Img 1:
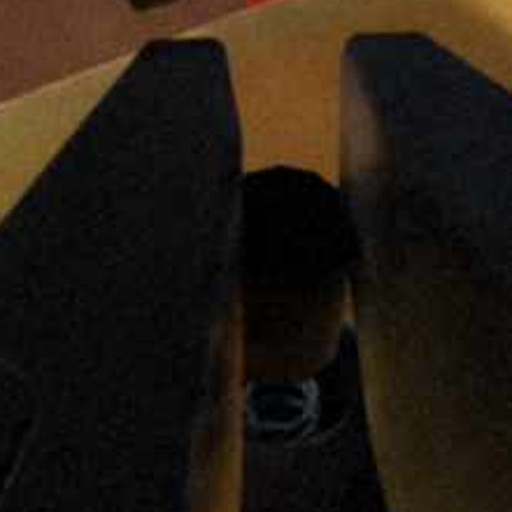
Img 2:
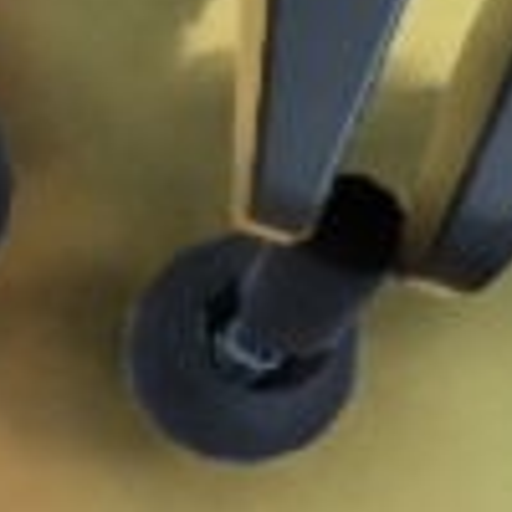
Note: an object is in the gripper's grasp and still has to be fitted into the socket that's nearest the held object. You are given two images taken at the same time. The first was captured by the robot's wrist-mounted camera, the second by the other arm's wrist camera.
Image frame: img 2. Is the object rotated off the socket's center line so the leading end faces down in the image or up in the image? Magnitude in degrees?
down, 12°
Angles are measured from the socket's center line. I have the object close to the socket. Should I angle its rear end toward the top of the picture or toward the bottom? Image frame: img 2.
Bottom
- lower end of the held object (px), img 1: (273, 331)
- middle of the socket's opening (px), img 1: (280, 380)
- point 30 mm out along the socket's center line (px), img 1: (256, 17)
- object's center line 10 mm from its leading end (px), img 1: (282, 245)
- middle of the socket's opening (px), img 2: (266, 328)
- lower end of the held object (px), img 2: (292, 308)
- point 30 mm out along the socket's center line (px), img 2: (421, 212)
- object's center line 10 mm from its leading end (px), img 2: (337, 242)
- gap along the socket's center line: 5 mm
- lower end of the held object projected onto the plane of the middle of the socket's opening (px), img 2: (271, 324)
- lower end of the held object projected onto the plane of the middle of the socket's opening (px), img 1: (277, 385)
